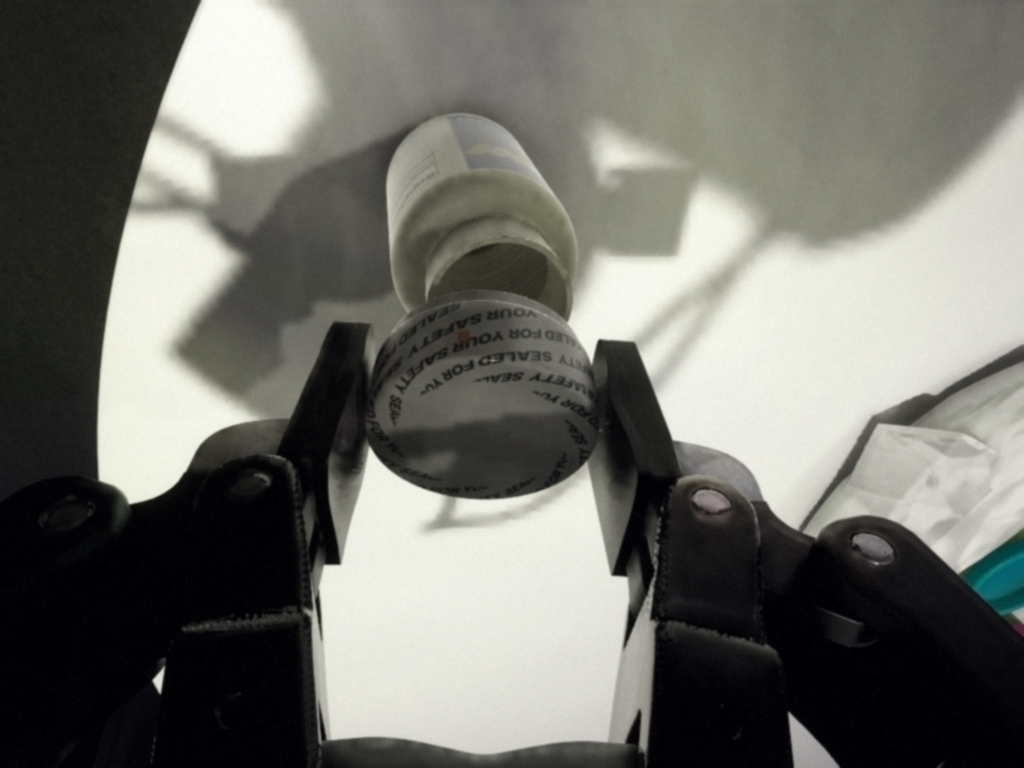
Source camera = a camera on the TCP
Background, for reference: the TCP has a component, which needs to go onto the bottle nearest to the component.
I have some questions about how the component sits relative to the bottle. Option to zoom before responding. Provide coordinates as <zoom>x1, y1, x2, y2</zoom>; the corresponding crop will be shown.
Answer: <zoom>230, 170, 650, 590</zoom>
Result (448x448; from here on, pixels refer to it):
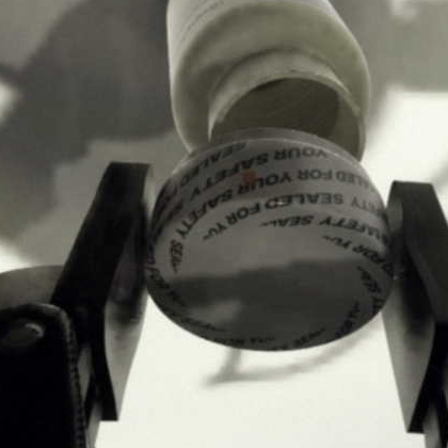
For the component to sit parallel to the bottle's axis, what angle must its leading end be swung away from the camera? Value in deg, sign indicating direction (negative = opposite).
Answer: +11
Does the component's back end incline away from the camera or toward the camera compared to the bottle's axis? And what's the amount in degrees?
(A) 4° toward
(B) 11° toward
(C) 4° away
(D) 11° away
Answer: D
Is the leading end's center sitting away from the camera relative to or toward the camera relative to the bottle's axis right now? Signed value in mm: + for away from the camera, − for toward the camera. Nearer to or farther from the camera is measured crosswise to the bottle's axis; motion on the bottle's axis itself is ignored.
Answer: -3
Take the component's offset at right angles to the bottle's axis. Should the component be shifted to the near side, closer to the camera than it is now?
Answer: No
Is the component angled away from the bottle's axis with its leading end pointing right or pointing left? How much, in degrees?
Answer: Right, 13°
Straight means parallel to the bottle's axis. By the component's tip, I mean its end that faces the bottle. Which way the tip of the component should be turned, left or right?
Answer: It should be turned to the left.
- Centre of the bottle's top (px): [289, 147]
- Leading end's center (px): [271, 208]
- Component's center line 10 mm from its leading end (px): [270, 252]
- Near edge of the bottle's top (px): [267, 74]
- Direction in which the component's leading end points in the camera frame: [0.00, -0.75, 0.66]
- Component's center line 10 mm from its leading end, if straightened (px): [280, 241]
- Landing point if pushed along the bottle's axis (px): [254, 144]
